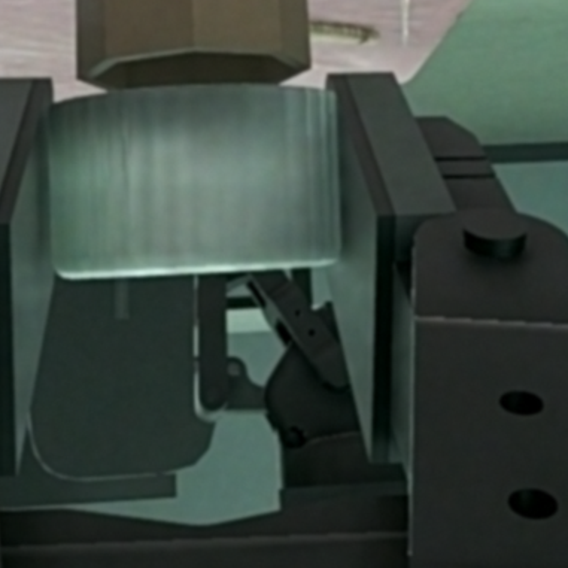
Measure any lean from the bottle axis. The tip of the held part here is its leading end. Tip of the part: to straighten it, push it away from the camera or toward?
Away
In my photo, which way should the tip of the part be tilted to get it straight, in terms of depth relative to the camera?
Away from the camera
